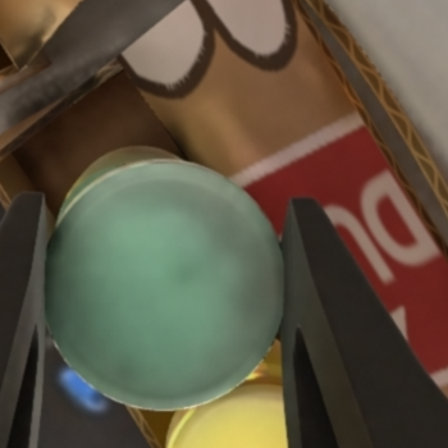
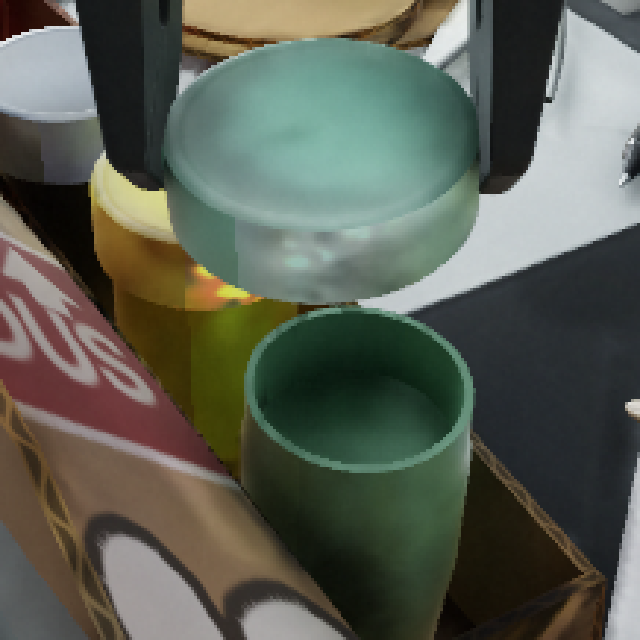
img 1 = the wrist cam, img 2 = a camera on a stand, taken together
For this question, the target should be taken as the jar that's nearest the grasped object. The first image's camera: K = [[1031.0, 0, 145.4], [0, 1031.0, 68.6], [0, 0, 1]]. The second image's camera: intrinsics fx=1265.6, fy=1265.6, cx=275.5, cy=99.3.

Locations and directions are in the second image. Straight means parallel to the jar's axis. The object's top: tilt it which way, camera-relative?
Away from the camera.
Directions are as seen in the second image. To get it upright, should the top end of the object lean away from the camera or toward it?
away
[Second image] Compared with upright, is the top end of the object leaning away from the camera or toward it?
toward
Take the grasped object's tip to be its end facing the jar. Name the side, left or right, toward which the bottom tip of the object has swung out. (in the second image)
right
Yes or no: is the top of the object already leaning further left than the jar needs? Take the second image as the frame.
yes
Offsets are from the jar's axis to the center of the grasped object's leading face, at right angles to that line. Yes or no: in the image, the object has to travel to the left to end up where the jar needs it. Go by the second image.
No
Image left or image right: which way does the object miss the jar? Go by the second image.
Image left
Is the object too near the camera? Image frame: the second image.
Yes
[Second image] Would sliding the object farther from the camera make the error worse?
No
